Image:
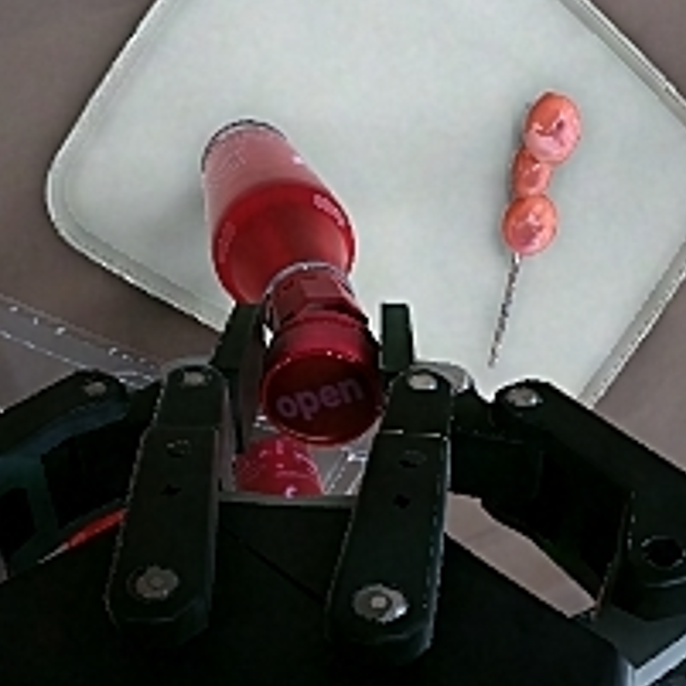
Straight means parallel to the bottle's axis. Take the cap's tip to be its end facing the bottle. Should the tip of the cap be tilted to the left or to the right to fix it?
The tip should be tilted to the left.
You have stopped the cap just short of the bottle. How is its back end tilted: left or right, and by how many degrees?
Left, 14°
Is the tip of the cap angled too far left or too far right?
Too far right
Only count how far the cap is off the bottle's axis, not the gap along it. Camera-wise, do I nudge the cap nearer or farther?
nearer
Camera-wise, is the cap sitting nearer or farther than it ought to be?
farther
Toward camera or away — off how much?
4 mm away from the camera.
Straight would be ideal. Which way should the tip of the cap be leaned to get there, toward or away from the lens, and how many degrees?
Toward the lens, 6°
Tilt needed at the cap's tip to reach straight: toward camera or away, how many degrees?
Toward, 6°
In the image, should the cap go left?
No
